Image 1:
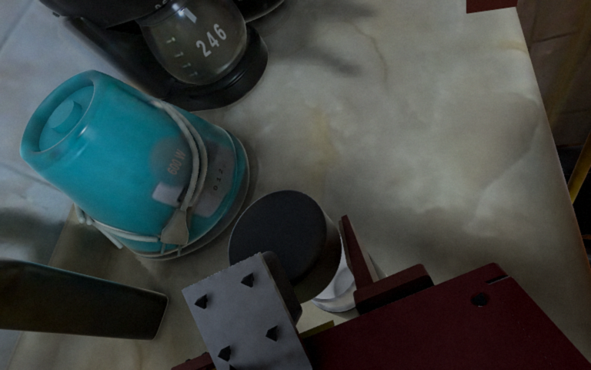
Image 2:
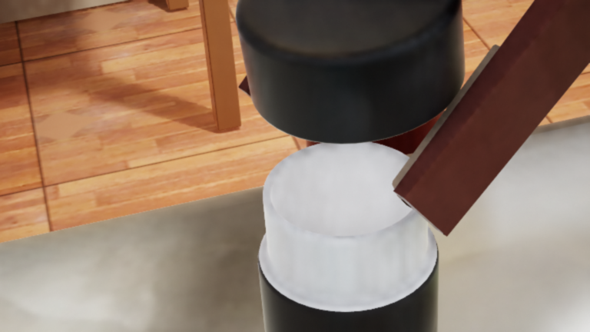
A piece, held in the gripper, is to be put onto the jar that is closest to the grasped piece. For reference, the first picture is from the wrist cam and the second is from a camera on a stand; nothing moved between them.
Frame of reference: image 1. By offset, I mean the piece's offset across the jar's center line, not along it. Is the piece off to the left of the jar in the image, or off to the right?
It's off to the left.
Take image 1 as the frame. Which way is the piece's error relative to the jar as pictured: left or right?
Left
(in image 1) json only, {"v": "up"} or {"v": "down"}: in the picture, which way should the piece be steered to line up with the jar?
{"v": "up"}
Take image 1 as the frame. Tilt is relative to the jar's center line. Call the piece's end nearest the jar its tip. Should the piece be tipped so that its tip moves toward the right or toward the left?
Its tip should move toward the left.
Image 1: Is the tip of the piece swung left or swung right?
It's swung right.
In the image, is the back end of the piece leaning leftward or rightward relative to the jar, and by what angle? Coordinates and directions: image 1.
Leftward, 1.7°
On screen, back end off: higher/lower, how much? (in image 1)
Higher, 5.3°
